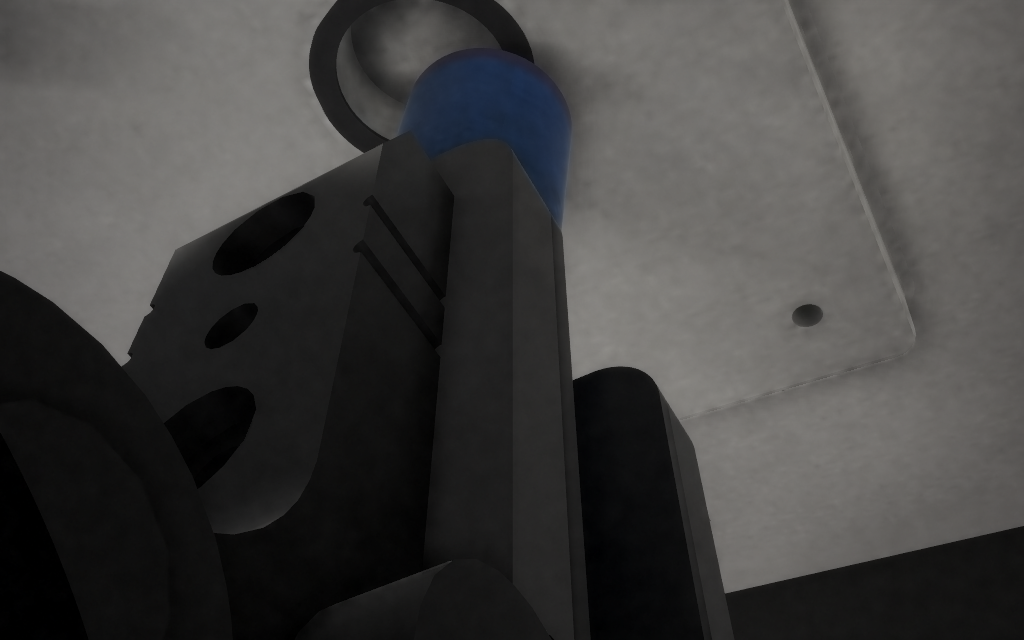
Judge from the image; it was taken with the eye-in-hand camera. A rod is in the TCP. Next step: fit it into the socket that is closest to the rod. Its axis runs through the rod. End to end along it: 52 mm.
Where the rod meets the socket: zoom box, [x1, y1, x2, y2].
[190, 0, 760, 570]
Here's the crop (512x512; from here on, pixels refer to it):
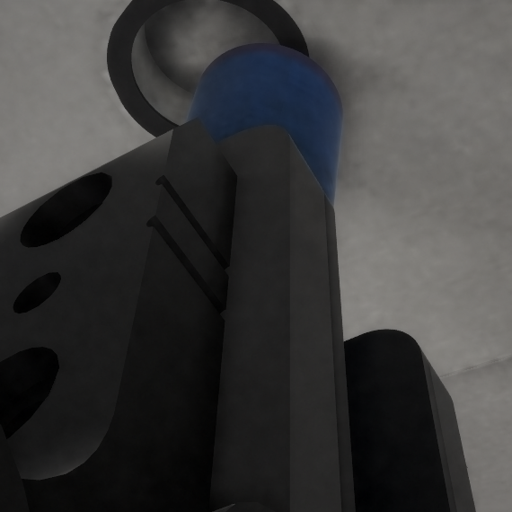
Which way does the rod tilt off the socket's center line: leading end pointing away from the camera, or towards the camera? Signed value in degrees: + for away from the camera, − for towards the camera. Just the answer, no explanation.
-0.7
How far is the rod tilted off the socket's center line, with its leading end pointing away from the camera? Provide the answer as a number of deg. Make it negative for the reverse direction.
-0.7
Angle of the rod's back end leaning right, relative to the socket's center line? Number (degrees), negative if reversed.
-1.1
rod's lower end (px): (269, 110)
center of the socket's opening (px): (208, 70)
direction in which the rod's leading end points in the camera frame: [0.10, -0.66, 0.74]
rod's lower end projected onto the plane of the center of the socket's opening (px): (273, 87)
